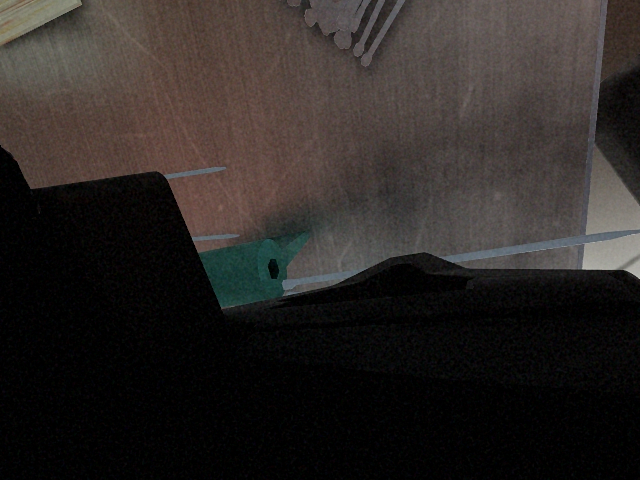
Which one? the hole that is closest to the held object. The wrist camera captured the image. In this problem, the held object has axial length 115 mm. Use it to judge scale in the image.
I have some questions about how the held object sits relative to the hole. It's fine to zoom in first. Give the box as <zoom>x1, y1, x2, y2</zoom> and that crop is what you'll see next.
<zoom>230, 220, 340, 330</zoom>
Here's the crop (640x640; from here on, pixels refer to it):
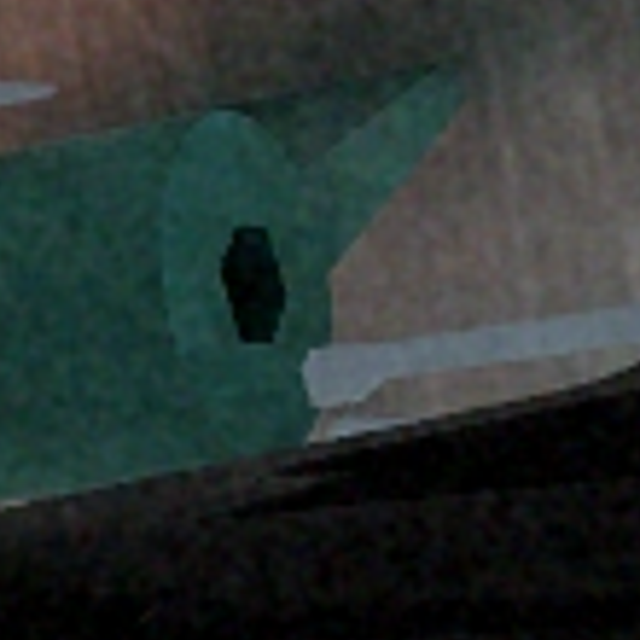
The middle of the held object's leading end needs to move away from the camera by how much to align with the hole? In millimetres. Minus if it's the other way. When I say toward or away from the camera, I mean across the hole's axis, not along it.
0
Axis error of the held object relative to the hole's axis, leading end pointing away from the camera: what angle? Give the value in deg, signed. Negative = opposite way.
+6.2
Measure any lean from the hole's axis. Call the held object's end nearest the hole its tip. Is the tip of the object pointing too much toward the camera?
No
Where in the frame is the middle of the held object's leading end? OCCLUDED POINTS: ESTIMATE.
[305, 379]
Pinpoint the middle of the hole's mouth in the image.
[254, 284]
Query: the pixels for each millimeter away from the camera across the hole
6.2
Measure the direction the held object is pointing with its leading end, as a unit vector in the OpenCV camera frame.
[-0.90, 0.18, 0.40]
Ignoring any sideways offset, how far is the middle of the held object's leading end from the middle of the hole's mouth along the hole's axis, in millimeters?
3 mm
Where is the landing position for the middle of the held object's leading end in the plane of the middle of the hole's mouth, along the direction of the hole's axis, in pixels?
[266, 385]
